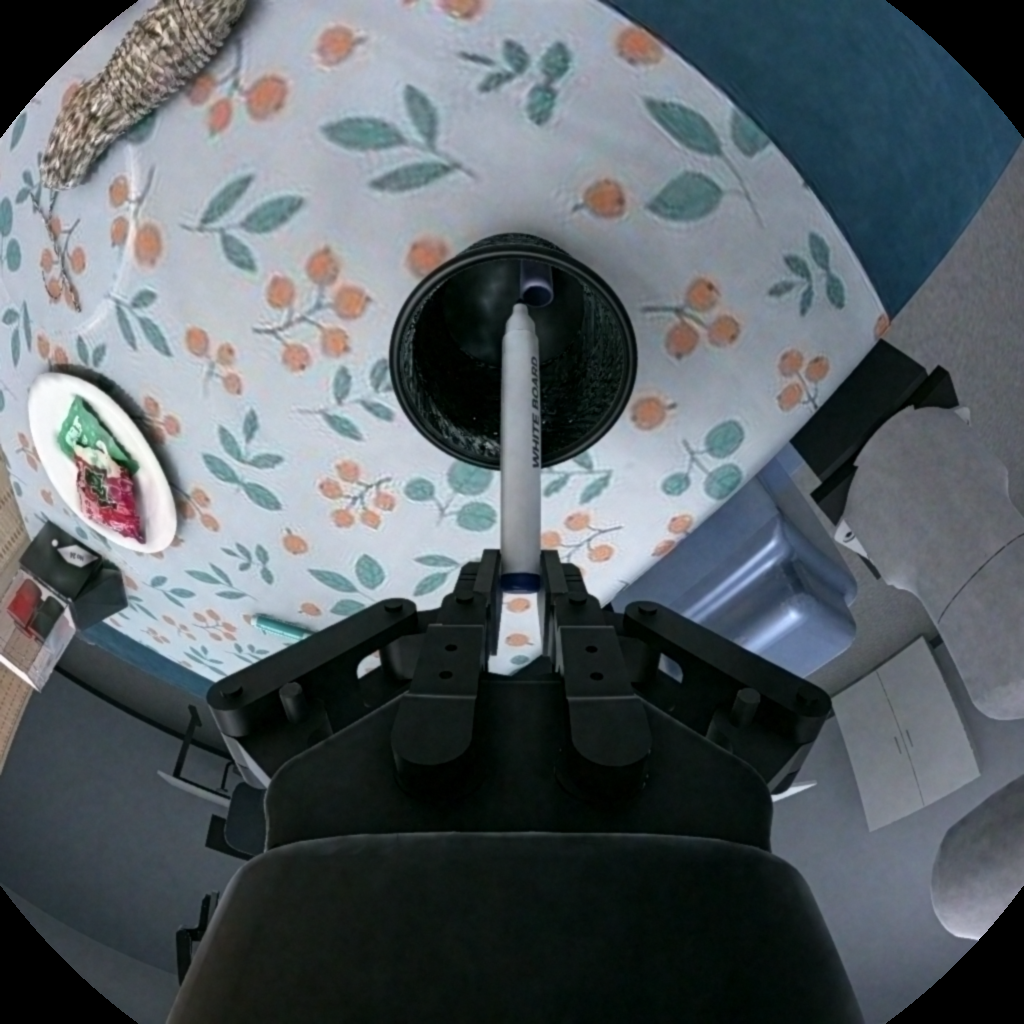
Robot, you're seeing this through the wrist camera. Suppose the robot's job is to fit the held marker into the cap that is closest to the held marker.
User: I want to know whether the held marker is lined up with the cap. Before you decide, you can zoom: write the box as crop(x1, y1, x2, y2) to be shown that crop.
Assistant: crop(480, 260, 600, 380)
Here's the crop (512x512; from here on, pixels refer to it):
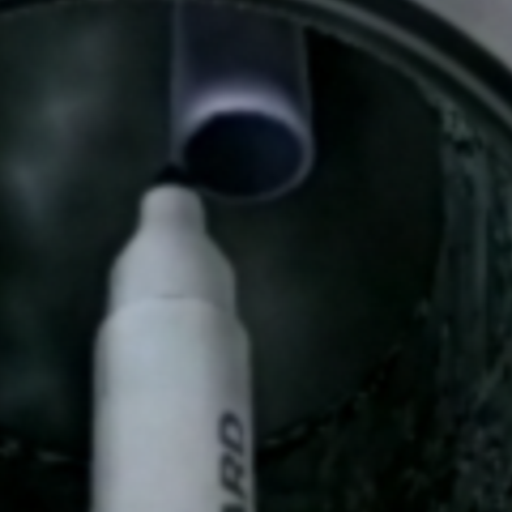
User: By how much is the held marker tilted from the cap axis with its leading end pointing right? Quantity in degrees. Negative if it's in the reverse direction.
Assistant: 0
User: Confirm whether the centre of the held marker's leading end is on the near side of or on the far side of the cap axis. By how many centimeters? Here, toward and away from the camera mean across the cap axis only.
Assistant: 0.42 cm to the near side
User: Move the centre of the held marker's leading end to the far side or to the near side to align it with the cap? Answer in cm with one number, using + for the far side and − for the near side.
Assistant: +0.42
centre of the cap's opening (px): [242, 156]
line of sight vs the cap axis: 45°
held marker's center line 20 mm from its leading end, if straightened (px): [171, 302]
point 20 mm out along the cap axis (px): [247, 285]
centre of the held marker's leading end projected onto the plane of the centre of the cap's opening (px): [171, 131]
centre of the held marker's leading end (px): [171, 168]
